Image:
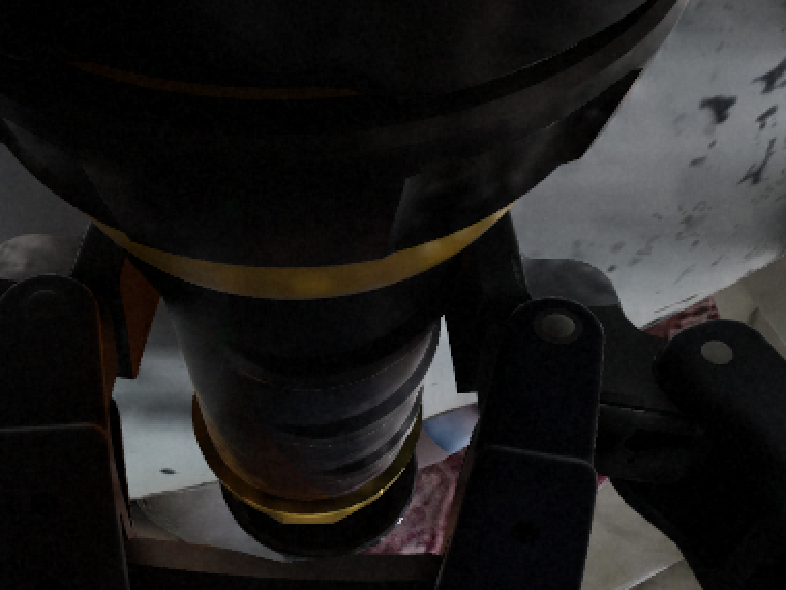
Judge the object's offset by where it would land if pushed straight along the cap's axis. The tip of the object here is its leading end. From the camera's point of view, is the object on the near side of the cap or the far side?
The far side.
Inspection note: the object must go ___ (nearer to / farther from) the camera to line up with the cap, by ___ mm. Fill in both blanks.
Nearer to, 2 mm
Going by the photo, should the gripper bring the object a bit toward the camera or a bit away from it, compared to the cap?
A bit toward the camera, 2 mm.
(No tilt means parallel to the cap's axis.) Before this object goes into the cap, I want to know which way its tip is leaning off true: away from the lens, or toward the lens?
Away from the lens
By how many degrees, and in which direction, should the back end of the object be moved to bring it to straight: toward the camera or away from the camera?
3.0°, away from the camera
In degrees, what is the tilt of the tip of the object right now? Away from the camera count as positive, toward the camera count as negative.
+3.0°
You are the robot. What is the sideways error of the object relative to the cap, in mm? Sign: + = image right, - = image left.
-3 mm
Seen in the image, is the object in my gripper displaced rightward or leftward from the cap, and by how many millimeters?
Leftward, 3 mm
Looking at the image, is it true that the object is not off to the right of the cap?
Yes
